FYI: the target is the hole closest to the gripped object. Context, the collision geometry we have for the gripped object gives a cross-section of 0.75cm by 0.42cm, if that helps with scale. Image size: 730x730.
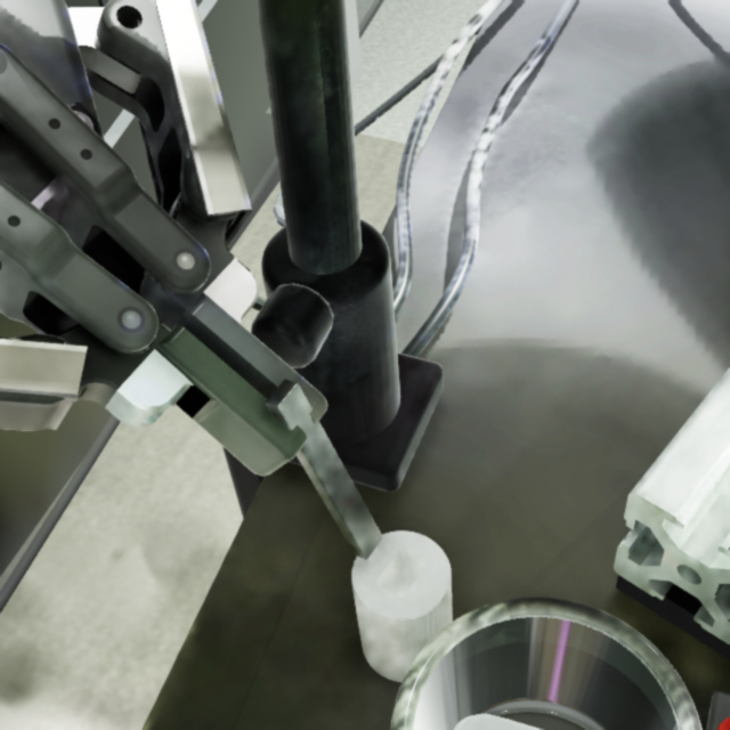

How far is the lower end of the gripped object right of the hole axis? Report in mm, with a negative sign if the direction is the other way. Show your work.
Leading end at [369, 546], hole at [401, 573]
Gap along the axis ≈ 3.6 mm
Pushed straight in, it lands at [370, 554]
Its miss has a component of 28.4 px left
Scale that way ≈ 4.03 px/mm
Offset = 28.4 / 4.03 = 7.0 mm
=> -7.0

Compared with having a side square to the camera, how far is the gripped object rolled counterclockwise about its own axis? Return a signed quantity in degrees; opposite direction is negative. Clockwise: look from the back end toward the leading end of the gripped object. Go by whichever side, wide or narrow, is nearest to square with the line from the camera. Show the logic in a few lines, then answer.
Across its leading end, its midline runs from [360, 558] to [377, 535]
Square to the camera, that would run from [356, 554] to [382, 538]
So it's rolled about 30° counterclockwise
=> 30

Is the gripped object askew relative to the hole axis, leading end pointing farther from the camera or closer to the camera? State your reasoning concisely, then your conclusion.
Leading end at [369, 546]
50 mm back along its center line: [294, 415]
If it were straight, that would be at [353, 427]
The difference has a component of 23.9 px farther from the camera
At about 3.72 px/mm, that's 23.9 / 3.72 = 6.4 mm
Its back end leans asin(6.4 / 50) = 7° that way, so its leading end points closer to the camera
=> closer

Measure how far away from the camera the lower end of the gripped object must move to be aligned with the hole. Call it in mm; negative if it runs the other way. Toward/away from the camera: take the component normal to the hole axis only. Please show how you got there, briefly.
Leading end at [369, 546], hole at [401, 573]
Gap along the axis ≈ 3.6 mm
Pushed straight in, it lands at [370, 554]
Its miss has a component of 22.7 px farther from the camera
Scale that way ≈ 3.57 px/mm
Offset = 22.7 / 3.57 = 6.4 mm
=> -6.4

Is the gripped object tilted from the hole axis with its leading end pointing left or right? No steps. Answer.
right

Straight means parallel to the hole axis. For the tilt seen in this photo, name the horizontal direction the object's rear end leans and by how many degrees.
Left, 15°
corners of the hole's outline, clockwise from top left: [400, 548], [427, 564], [401, 598], [374, 582]
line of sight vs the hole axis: 29°
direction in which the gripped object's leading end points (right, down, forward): [0.33, 0.68, 0.66]
